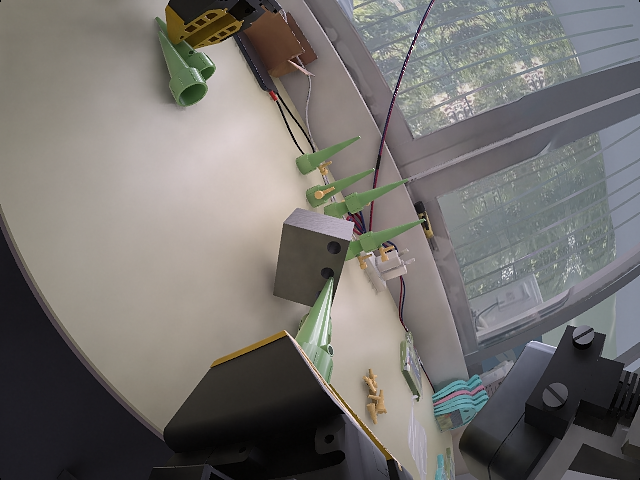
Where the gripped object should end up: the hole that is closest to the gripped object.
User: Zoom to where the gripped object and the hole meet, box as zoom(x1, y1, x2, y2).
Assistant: zoom(300, 210, 400, 310)
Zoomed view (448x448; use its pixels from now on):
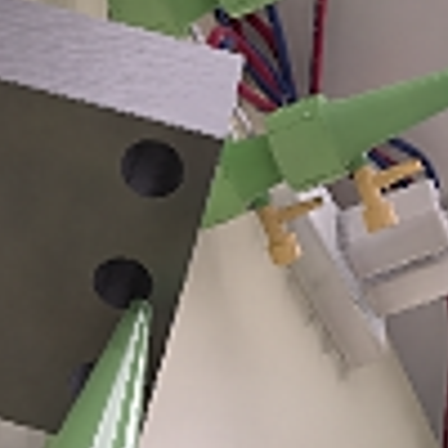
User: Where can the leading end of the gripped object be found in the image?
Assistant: x=140, y=305
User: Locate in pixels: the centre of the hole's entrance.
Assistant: x=122, y=283
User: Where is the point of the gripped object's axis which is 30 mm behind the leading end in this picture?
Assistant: x=108, y=409
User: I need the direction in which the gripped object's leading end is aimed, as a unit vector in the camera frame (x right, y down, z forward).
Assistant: [0.20, -0.40, 0.89]
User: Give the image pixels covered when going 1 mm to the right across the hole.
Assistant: 5.9
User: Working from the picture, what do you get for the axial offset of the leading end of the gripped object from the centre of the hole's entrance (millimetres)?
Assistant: 1.4 mm
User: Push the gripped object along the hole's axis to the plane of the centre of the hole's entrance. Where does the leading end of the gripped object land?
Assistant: x=142, y=301
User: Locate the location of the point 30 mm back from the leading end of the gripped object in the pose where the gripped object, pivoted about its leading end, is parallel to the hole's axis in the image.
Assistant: x=108, y=409
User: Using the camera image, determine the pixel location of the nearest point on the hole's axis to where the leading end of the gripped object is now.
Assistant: x=121, y=287
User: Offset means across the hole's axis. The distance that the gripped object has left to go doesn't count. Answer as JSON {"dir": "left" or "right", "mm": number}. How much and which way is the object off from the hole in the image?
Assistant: {"dir": "right", "mm": 4.0}
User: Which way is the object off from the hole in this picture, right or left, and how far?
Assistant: Right, 4.0 mm
